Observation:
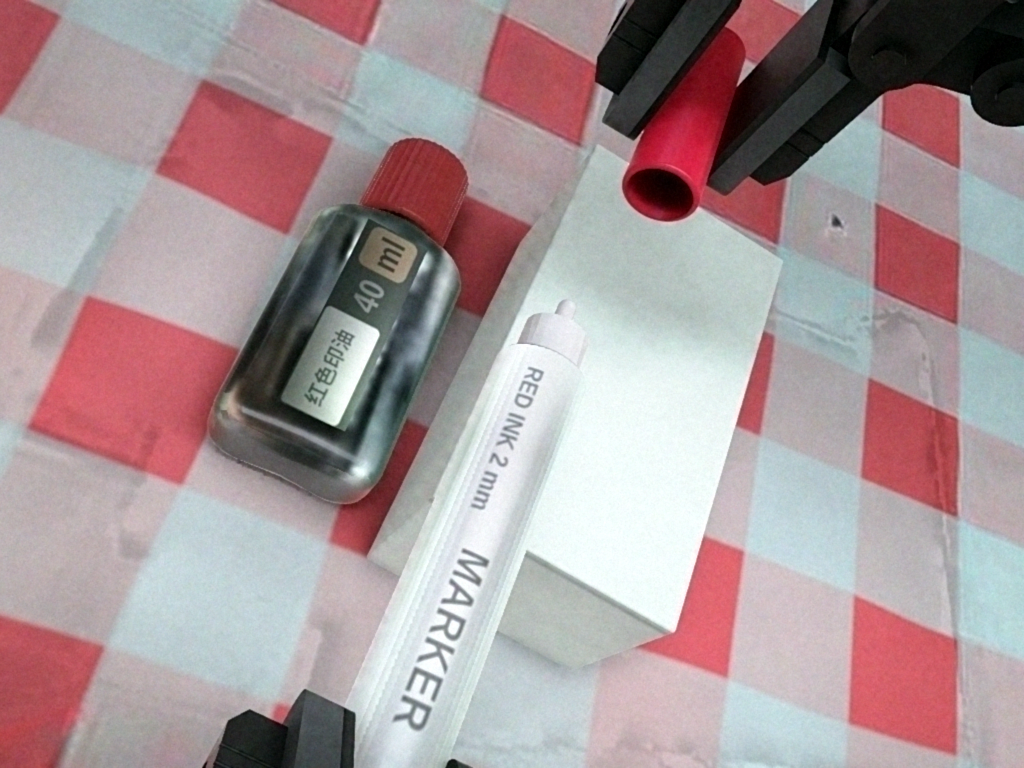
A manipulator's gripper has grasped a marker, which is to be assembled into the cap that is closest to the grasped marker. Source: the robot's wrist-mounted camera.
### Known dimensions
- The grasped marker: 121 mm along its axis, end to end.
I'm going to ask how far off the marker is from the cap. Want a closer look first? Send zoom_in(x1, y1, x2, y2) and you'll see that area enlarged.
zoom_in(360, 80, 840, 560)
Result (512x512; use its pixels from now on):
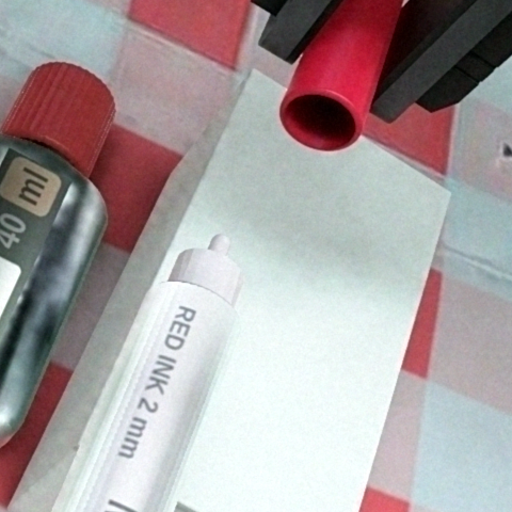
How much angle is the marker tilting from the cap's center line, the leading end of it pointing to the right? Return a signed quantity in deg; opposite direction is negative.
0
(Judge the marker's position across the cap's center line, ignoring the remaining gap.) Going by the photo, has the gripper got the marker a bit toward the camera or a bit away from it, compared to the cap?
A bit away from the camera, 1.6 mm.
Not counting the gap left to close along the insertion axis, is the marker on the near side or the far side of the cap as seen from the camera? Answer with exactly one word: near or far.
far
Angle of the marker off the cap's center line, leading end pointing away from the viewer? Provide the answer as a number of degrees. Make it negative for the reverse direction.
-1
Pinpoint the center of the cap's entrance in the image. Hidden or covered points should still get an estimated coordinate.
x=319, y=122
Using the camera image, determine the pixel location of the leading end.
x=223, y=236
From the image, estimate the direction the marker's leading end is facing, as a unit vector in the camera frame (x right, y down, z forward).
[0.33, -0.79, 0.51]
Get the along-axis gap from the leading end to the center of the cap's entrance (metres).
0.0271
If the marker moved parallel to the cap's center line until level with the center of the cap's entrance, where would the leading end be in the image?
x=274, y=112
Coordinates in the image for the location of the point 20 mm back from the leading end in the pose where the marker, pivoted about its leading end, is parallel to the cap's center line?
x=180, y=341
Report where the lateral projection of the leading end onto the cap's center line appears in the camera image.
x=271, y=248
